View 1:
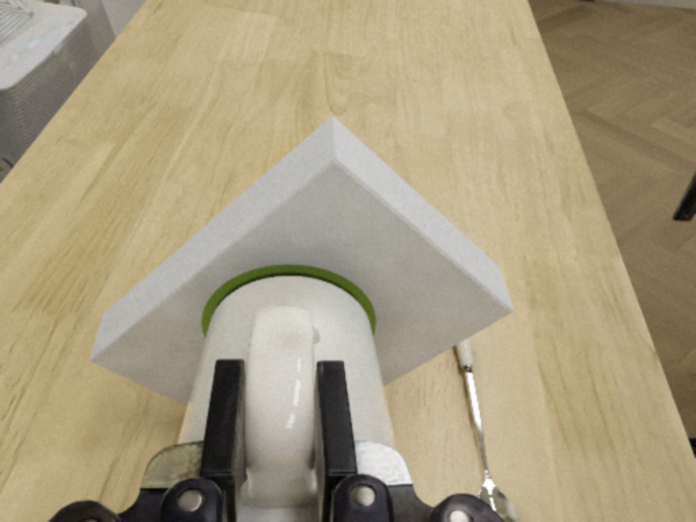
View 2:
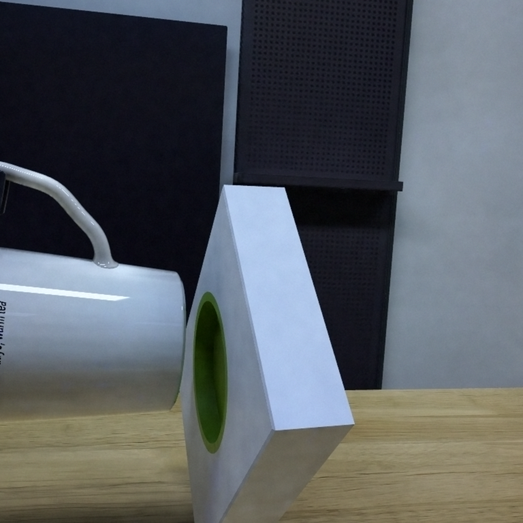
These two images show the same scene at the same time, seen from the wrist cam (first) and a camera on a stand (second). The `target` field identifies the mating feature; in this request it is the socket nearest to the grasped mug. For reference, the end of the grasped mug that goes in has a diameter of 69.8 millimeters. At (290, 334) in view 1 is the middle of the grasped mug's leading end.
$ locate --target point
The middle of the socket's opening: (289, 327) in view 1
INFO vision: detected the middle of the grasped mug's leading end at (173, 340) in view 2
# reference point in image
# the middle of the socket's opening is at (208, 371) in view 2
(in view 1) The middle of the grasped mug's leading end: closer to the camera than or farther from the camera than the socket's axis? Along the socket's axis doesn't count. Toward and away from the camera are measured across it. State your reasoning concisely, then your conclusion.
View 1: leading end at (290, 334), socket at (289, 327)
View 2: leading end at (173, 340), socket at (208, 371)
Let g be the gap along the axis, d the offset away from view 1's camera, and s the offset to the right in view 1
s ≈ 0.5 mm
In view 1 it looks 2.8 mm out along the axis: 0.75 g + 0.66 d = 2.8
In view 2 it looks -15.5 mm across the axis (down is positive): 0.95 d + 0.31 s = -15.5
Solving: g = 18.2 mm, d = -16.5 mm
Answer: Closer
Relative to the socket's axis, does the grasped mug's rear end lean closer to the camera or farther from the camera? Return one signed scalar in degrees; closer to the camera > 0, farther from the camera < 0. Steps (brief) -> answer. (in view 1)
If it were straight, the grasped mug would be seen about 50° from end-on
It's seen about 46° from end-on
Its rear end leans 50 - 46 = 4° closer to the camera, so its leading end points farther from the camera
Answer: 4
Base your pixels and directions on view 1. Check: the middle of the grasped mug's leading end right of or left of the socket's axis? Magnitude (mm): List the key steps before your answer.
Leading end at (290, 334), socket at (289, 327)
Gap along the axis ≈ 18.0 mm
Pushed straight in, it lands at (291, 303)
Its miss has a component of 1.1 px right
Scale that way ≈ 2.2 px/mm
Offset = 1.1 / 2.2 = 0.5 mm
Answer: Right, 0.5 mm
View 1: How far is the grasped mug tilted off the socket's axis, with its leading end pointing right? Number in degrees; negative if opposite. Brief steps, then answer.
Leading end at (290, 334)
50 mm back along its center line: (288, 432)
If it were straight, that would be at (289, 437)
The difference has a component of 1.5 px left
At about 2.73 px/mm, that's 1.5 / 2.73 = 0.5 mm
Its rear end leans asin(0.5 / 50) = 1° that way, so its leading end points right
Answer: 1
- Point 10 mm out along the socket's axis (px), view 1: (289, 344)
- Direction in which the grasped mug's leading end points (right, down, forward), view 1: [-0.05, -0.63, 0.77]
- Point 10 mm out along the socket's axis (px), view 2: (188, 372)
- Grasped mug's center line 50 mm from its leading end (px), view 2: (67, 336)
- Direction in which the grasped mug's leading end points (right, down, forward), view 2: [0.95, 0.08, 0.30]
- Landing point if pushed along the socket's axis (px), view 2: (209, 339)
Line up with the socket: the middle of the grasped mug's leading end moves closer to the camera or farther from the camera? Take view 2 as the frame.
Farther
